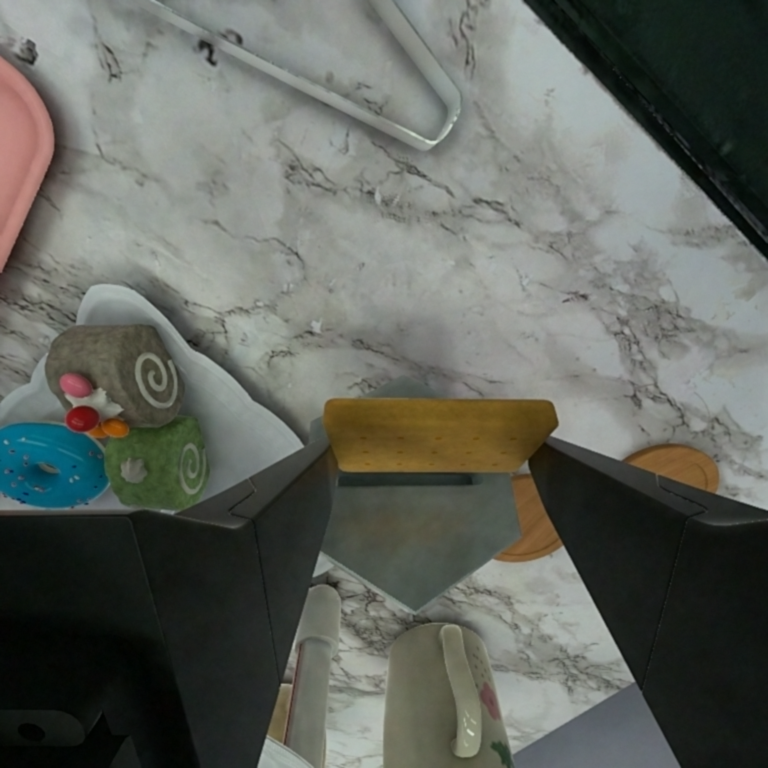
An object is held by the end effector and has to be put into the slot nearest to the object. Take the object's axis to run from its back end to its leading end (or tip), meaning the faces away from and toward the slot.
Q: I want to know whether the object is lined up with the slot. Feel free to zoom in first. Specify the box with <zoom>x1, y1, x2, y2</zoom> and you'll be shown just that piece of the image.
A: <zoom>230, 290, 570, 630</zoom>
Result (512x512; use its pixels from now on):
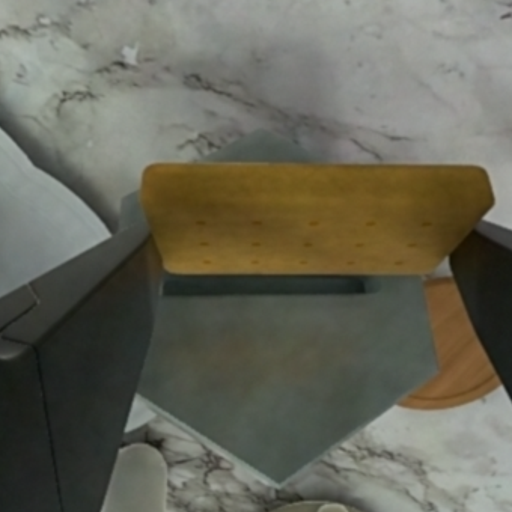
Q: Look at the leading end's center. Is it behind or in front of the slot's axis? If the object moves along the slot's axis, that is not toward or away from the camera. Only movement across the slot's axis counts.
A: In front
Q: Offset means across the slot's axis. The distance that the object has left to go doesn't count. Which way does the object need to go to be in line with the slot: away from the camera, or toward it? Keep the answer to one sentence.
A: It needs to go away from the camera.
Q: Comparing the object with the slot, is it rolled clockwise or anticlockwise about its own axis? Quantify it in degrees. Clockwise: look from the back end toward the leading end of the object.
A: Clockwise, 1°
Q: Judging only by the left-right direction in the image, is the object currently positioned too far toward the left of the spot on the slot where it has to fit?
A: No
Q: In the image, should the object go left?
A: Yes
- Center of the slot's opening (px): (268, 277)
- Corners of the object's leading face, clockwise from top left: (168, 242), (424, 244), (431, 276), (166, 275)
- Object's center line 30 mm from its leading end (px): (318, 198)
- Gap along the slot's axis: 27.4 mm
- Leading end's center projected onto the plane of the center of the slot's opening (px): (284, 293)
